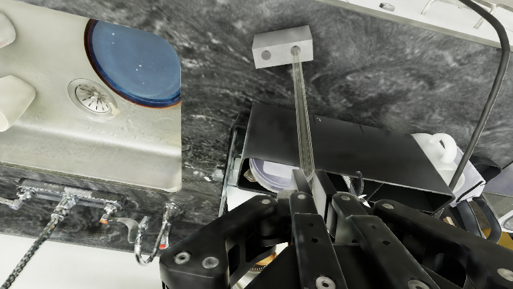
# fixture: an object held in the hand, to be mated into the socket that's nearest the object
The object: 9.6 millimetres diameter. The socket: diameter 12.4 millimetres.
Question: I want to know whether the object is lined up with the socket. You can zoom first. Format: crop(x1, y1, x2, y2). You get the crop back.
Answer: crop(250, 0, 350, 100)
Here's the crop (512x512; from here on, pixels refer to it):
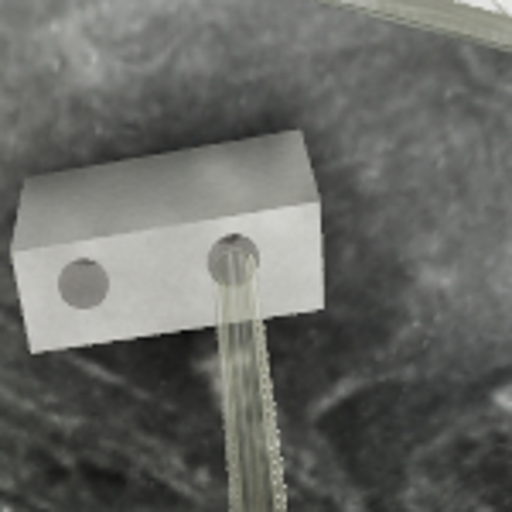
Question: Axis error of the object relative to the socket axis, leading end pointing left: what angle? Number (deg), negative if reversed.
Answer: -1
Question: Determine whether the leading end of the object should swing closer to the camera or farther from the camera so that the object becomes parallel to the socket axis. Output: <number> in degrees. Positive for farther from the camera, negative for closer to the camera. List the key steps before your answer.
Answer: If it were straight, the object would be seen about 23° from end-on
It's seen about 28° from end-on
Its rear end leans 28 - 23 = 5° farther from the camera, so its leading end points closer to the camera
So: 5
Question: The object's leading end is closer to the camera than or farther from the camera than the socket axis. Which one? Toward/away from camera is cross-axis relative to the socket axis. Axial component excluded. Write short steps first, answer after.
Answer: Leading end at (234, 268), socket at (233, 260)
Gap along the axis ≈ 15.9 mm
Pushed straight in, it lands at (230, 240)
Its miss has a component of 20.0 px closer to the camera
Scale that way ≈ 4.24 px/mm
Offset = 20.0 / 4.24 = 4.7 mm
So: Closer
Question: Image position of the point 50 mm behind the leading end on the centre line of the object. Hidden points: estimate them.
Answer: (247, 394)
